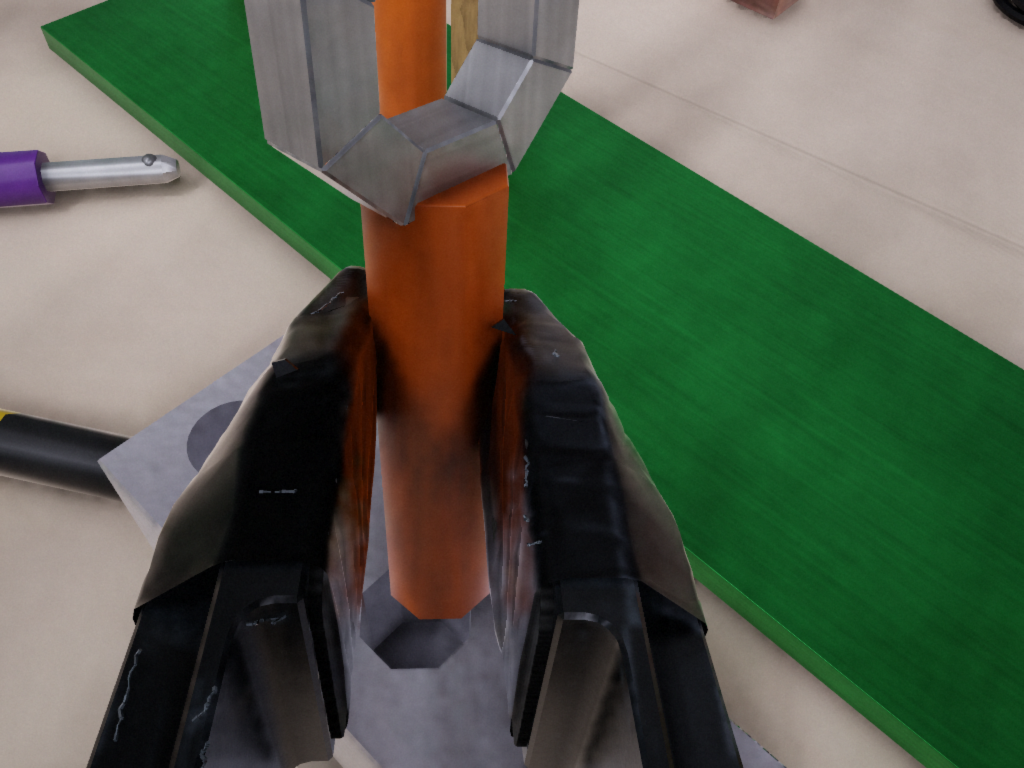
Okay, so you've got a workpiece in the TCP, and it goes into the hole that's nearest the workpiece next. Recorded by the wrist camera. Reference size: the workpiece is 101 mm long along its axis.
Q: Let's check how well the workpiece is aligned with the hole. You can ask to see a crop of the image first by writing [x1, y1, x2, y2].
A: [200, 228, 740, 768]
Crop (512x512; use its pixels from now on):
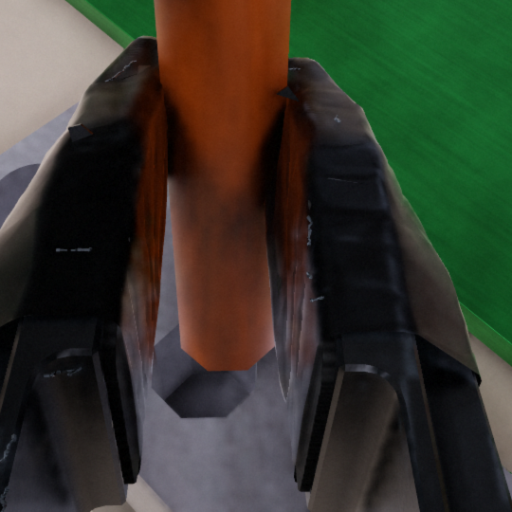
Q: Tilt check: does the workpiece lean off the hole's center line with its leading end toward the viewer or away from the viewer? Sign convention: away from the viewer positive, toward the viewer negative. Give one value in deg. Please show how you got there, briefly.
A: If it were straight, the workpiece would be seen about 24° from end-on
It's seen about 37° from end-on
Its rear end leans 37 - 24 = 13° away from the viewer, so its leading end points toward the viewer
Answer: -13
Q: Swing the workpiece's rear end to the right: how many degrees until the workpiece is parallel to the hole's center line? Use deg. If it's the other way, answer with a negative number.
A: -1
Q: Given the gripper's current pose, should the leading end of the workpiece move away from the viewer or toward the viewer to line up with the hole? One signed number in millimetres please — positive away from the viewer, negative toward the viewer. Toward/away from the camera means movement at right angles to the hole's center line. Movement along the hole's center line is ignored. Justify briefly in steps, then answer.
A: Leading end at (228, 332), hole at (205, 365)
Gap along the axis ≈ 9.6 mm
Pushed straight in, it lands at (228, 355)
Its miss has a component of 8.7 px away from the viewer
Scale that way ≈ 5.56 px/mm
Offset = 8.7 / 5.56 = 1.6 mm
Answer: -1.6
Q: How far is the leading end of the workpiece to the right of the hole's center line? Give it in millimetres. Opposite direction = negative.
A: 4.2
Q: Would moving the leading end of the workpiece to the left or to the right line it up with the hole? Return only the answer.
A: left
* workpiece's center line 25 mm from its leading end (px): (226, 226)
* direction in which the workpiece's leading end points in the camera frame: [-0.05, 0.76, 0.65]
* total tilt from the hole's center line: 13°
